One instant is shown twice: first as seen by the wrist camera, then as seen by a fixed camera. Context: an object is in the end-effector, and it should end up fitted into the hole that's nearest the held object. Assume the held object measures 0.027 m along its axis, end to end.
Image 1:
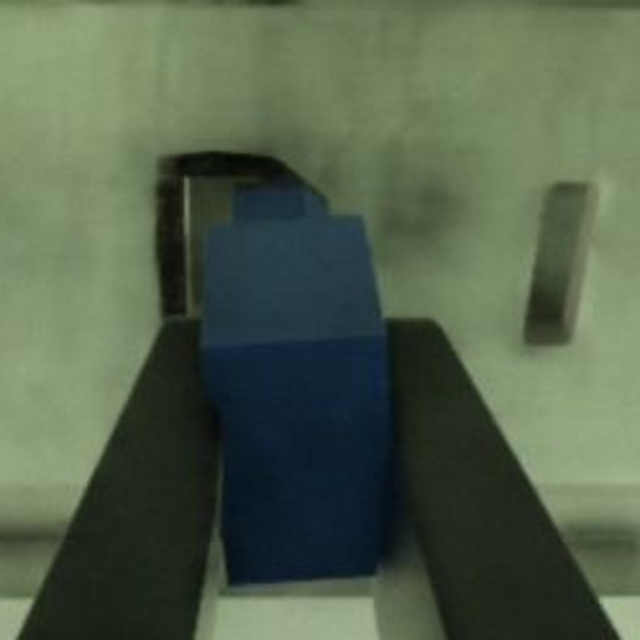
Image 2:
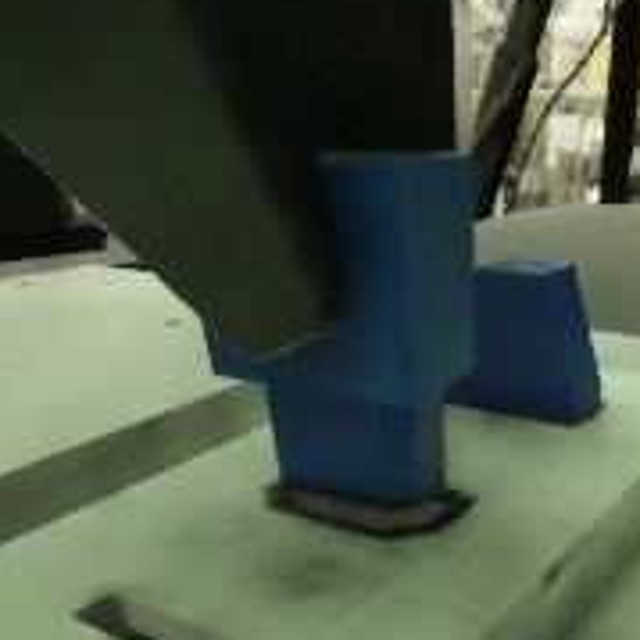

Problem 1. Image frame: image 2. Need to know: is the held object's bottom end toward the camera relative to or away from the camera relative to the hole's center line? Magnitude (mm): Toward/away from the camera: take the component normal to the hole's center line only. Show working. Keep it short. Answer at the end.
Image 2: leading end at (356, 484), hole at (361, 499)
Image 1: leading end at (285, 266), hole at (240, 269)
Let g be the gap along the axis, d the offset away from image 2's camera, and s the offset to the right in image 2
s ≈ -0.4 mm
In image 2 it looks 1.5 mm out along the axis: 0.91 g + 0.42 d = 1.5
In image 1 it looks 3.8 mm across the axis (right is positive): -0.77 d - 0.63 s = 3.8
Solving: g = 3.8 mm, d = -4.6 mm
So: Toward, 4.6 mm

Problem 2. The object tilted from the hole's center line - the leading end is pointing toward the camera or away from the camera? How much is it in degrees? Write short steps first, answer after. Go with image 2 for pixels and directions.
Leading end at (356, 484)
20 mm back along its center line: (331, 256)
If it were straight, that would be at (333, 256)
The difference has a component of 0.3 px toward the camera
At about 2.1 px/mm, that's 0.3 / 2.1 = 0.1 mm
Its tail end leans asin(0.1 / 20) = 0° that way
So: 0 deg

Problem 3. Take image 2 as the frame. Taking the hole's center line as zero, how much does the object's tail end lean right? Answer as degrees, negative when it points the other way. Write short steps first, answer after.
Leading end at (356, 484)
20 mm back along its center line: (331, 256)
If it were straight, that would be at (333, 256)
The difference has a component of 1.8 px left
At about 12.08 px/mm, that's 1.8 / 12.08 = 0.1 mm
Its tail end leans asin(0.1 / 20) = 0° that way
So: 0
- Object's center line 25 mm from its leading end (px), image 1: (300, 453)
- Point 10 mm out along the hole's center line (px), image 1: (240, 332)
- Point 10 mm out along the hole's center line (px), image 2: (352, 406)
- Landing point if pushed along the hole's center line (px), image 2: (359, 518)
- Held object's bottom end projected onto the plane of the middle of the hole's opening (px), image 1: (283, 244)
